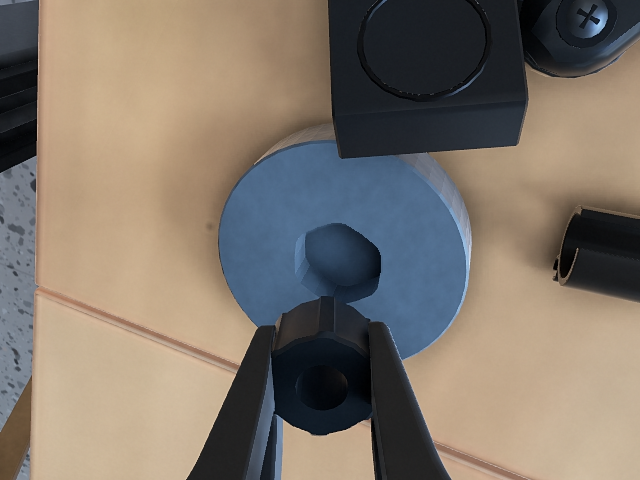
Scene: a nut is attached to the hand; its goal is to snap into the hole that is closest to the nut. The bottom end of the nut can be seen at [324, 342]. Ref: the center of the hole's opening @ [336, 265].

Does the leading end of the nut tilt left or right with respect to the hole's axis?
left
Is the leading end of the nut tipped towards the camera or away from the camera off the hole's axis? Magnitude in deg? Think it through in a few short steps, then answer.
Leading end at [324, 342]
10 mm back along its center line: [323, 370]
If it were straight, that would be at [311, 373]
The difference has a component of 7.3 px towards the camera
At about 4.12 px/mm, that's 7.3 / 4.12 = 1.8 mm
Its rear end leans asin(1.8 / 10) = 10° that way, so its leading end points away from the camera
So: 10 degrees away
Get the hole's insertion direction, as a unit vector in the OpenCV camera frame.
[0.25, -0.44, 0.86]
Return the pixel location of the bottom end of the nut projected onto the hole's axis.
[301, 337]
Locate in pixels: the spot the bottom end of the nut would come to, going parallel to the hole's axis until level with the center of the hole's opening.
[355, 268]
